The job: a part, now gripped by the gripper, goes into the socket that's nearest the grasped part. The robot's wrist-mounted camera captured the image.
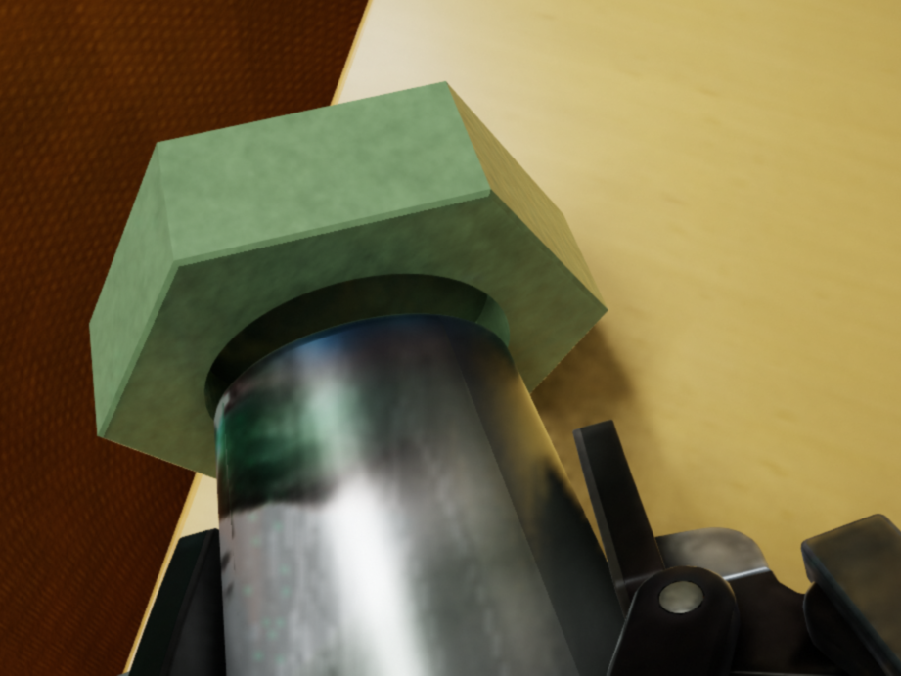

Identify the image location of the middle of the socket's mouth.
[361, 373]
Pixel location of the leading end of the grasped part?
[362, 386]
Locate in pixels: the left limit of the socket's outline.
[209, 415]
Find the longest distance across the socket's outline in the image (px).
313 px
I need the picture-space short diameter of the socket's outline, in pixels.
165 px
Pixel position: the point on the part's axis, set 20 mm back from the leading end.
[389, 491]
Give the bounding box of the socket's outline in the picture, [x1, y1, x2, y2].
[204, 273, 509, 453]
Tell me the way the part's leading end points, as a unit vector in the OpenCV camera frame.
[-0.25, -0.84, 0.49]
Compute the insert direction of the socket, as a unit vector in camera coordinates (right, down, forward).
[-0.25, -0.78, 0.57]
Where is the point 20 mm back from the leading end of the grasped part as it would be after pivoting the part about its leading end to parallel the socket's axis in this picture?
[389, 486]
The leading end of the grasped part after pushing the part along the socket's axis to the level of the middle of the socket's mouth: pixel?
[359, 373]
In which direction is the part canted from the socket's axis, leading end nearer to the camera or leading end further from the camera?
nearer
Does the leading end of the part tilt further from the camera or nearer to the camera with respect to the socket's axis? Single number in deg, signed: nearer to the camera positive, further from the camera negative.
6
